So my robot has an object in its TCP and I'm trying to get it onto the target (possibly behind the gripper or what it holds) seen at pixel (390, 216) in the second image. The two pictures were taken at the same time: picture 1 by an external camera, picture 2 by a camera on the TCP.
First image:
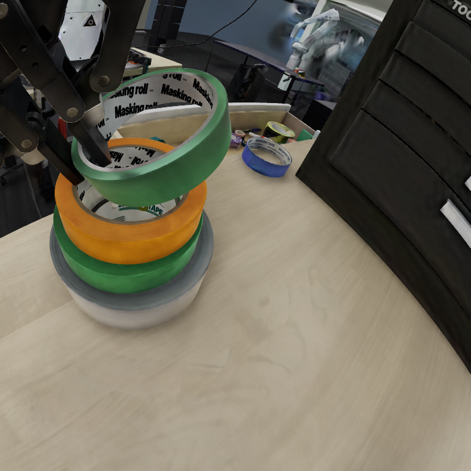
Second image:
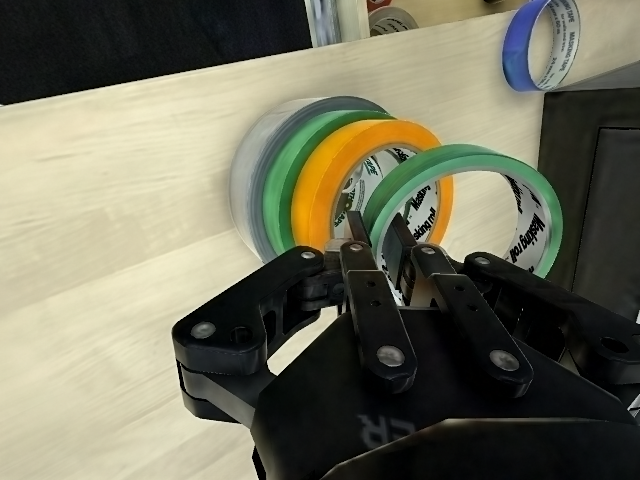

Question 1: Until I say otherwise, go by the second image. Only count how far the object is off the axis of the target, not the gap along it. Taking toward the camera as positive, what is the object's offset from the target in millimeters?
-14 mm
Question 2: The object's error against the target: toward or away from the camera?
Away
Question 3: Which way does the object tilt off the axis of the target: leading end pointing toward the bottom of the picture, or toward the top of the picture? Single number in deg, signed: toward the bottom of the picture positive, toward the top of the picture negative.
-15
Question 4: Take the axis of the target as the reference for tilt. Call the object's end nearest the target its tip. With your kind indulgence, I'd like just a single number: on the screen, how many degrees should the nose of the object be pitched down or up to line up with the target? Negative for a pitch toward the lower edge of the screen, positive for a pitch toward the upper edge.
-15°
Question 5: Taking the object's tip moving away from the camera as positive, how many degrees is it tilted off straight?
24°
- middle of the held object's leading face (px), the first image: [156, 141]
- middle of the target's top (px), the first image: [131, 177]
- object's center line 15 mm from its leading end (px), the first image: [148, 124]
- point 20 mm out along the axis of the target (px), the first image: [132, 152]
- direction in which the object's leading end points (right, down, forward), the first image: [0.07, 0.37, 0.93]
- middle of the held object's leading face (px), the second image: [444, 230]
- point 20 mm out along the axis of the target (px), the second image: [414, 225]
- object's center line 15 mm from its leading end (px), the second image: [455, 242]
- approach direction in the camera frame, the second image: [-0.48, -0.31, 0.82]
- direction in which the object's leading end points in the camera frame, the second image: [-0.02, -0.42, 0.91]
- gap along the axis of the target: 28 mm
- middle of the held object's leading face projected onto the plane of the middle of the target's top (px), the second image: [408, 217]
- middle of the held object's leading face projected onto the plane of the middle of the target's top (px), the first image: [152, 176]
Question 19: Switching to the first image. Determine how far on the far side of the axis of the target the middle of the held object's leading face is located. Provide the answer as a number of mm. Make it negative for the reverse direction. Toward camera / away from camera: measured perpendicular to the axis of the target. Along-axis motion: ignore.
1
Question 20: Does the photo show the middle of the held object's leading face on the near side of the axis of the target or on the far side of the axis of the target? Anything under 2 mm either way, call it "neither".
neither
